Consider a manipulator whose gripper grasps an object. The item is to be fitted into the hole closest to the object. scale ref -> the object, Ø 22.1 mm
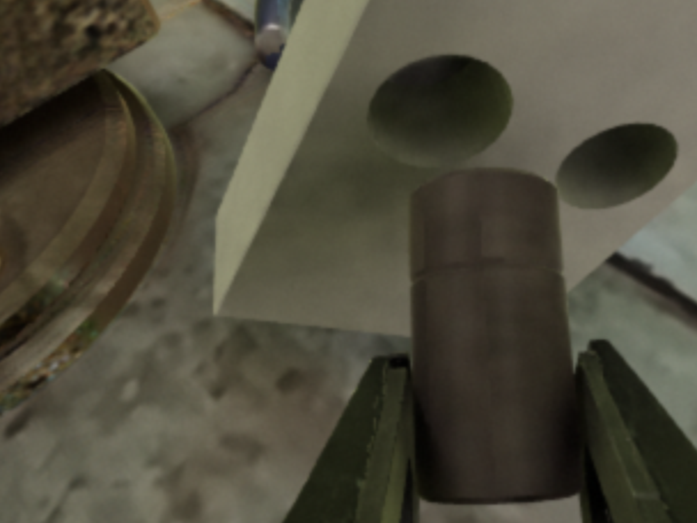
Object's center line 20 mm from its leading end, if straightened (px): (511,309)

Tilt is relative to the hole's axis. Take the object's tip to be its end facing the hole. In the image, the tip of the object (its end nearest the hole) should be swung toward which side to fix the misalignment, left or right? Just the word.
left

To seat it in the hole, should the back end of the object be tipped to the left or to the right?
right
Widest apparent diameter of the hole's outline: 148 px
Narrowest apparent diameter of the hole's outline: 110 px
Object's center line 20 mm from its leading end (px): (489,327)

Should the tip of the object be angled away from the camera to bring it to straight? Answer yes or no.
yes

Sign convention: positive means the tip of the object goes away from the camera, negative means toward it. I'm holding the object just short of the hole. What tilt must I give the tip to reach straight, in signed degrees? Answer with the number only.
18.2
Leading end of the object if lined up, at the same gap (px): (460,198)
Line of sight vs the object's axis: 69.7°
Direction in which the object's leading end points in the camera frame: [-0.04, -0.97, 0.25]
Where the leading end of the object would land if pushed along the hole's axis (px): (460,111)
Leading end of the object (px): (481,193)
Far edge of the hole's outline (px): (453,164)
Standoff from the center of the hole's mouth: 18 mm
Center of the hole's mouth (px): (440,115)
